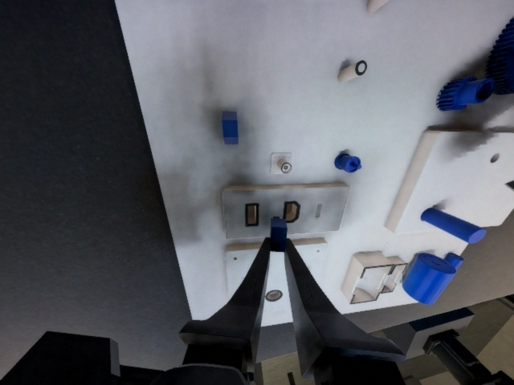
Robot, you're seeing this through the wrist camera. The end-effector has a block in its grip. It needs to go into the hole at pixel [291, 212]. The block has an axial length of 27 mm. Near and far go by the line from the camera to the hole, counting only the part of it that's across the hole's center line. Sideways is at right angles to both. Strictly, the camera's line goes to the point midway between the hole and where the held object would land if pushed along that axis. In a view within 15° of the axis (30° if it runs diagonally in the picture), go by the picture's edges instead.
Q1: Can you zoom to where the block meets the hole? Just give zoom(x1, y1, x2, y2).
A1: zoom(240, 180, 340, 280)
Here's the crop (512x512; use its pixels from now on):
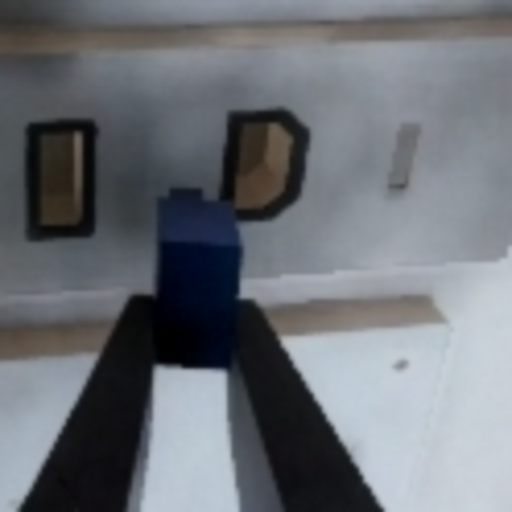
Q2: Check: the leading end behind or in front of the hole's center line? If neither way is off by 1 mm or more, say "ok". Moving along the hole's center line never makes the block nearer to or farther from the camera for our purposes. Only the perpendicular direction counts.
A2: behind
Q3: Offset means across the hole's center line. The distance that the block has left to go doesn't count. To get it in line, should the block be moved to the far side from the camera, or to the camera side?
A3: To the camera side, 2.5 mm.
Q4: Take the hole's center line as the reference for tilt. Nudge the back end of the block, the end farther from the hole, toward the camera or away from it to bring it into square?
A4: Away from it
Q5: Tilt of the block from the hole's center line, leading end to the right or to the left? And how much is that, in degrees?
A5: right, 6.1°
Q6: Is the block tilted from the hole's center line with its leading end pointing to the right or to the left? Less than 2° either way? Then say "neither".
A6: right
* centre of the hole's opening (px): (264, 167)
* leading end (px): (188, 230)
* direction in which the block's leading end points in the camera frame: [0.08, -0.23, 0.97]
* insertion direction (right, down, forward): [-0.14, -0.39, 0.91]
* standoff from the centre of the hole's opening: 3.0 mm
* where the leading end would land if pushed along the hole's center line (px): (184, 221)
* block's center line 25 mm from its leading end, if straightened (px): (230, 325)
